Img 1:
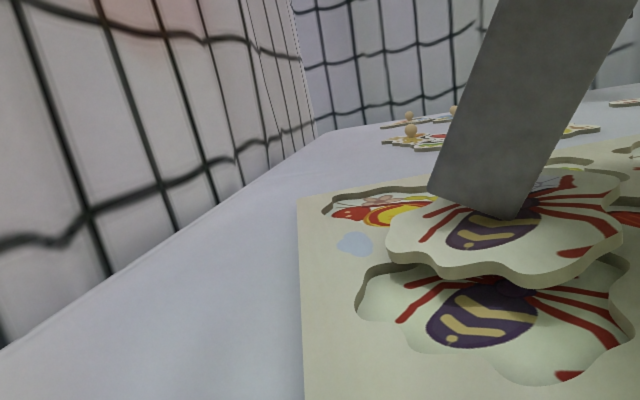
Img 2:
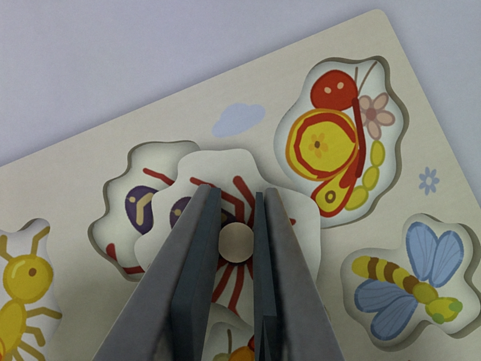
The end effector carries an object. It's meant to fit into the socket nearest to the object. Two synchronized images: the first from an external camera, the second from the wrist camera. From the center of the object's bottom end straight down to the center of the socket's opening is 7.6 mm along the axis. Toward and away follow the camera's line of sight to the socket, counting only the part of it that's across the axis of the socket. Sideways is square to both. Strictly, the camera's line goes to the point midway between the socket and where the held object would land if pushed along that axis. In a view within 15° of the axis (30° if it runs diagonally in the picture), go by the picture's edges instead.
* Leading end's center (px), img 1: (502, 221)
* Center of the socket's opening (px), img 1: (489, 280)
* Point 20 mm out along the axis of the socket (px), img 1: (485, 201)
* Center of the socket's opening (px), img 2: (178, 221)
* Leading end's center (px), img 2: (229, 236)
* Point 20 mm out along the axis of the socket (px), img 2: (166, 229)
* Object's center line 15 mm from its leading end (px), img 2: (227, 240)
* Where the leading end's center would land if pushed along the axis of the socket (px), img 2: (229, 232)
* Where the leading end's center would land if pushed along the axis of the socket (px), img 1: (503, 246)
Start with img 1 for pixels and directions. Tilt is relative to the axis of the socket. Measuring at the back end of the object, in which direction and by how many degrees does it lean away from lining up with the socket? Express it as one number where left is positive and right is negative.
+6°
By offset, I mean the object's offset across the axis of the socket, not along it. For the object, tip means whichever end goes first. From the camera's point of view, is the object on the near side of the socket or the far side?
The far side.
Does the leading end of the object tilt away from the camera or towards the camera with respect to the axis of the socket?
Away
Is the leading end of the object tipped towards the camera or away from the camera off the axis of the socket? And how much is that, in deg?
Away, 5 degrees
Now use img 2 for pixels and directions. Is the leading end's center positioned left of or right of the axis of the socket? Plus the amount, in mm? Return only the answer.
Right, 19.9 mm
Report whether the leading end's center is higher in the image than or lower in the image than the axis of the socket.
Lower
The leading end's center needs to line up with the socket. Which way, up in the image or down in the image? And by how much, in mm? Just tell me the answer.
Up, 4.7 mm
